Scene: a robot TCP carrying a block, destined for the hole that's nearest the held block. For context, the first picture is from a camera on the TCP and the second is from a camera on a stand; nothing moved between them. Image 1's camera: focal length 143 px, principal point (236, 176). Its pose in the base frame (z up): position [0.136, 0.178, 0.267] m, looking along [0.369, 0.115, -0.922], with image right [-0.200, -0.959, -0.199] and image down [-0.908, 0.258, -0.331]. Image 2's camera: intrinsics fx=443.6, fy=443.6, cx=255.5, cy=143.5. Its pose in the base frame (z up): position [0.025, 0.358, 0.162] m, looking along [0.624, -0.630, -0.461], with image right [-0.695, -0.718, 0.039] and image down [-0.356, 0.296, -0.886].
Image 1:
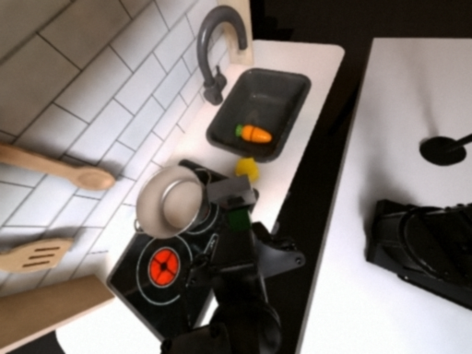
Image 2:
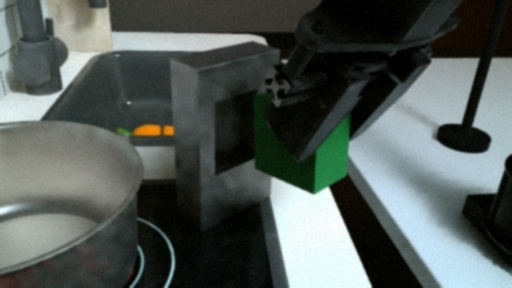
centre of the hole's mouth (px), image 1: (233, 201)
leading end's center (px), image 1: (239, 213)
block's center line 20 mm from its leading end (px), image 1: (243, 228)
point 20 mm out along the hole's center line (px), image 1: (236, 214)
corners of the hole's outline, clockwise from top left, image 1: (220, 201), (241, 196), (245, 201), (228, 205)
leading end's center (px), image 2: (271, 126)
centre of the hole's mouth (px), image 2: (236, 132)
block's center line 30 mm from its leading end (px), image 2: (319, 142)
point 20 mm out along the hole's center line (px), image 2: (262, 146)
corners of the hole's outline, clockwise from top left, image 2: (214, 102), (257, 89), (254, 158), (214, 176)
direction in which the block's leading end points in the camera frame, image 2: [-0.71, -0.27, 0.65]
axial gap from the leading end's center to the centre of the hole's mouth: 20 mm
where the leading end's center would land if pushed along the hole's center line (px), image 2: (245, 114)
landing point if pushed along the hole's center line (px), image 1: (236, 199)
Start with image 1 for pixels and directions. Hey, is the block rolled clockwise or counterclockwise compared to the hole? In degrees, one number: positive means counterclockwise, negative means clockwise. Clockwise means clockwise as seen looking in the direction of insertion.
-1
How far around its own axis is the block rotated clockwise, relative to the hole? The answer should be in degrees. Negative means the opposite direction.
+1
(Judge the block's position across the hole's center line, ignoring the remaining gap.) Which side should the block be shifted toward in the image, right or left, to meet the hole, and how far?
Left, 5 mm
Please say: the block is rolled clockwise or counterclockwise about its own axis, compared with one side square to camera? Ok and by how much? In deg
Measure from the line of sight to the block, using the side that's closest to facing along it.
counterclockwise, 8 deg
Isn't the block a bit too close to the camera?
Yes
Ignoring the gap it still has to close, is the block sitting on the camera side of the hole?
Yes
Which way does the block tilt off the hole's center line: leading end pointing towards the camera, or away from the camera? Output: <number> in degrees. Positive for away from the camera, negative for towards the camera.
+5
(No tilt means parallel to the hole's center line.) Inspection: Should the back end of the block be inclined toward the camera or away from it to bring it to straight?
The back end should be inclined 5° away from the camera.
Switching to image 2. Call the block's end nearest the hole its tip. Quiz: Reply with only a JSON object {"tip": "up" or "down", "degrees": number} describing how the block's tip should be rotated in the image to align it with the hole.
{"tip": "up", "degrees": 5}
